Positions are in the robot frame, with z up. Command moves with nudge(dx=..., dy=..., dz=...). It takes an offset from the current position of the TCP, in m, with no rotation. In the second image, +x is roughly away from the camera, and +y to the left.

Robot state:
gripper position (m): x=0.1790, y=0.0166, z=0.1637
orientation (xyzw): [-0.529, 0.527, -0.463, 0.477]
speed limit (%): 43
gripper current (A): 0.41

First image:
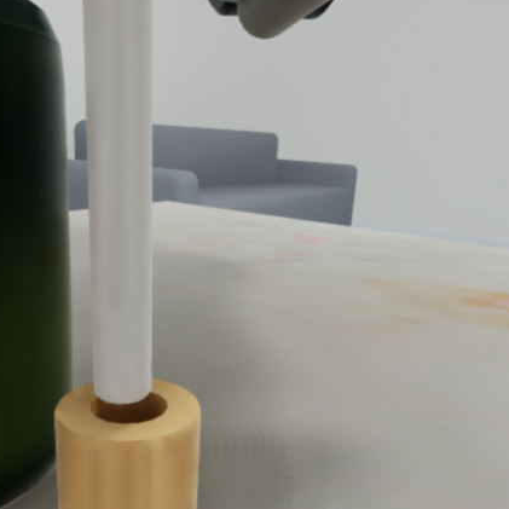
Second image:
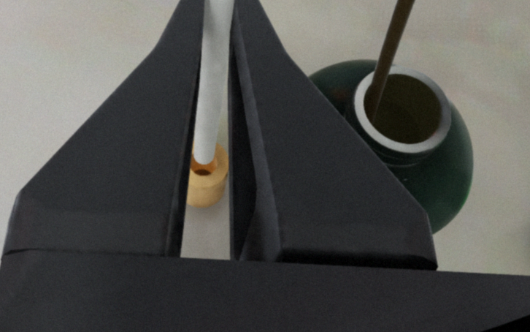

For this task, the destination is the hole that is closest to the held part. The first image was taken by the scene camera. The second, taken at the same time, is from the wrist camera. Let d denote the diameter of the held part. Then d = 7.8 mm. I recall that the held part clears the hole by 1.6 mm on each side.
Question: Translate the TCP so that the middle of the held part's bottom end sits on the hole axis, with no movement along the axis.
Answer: nudge(dx=-0.0018, dy=0.0001, dz=0.0000)
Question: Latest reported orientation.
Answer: [-0.529, 0.527, -0.463, 0.477]
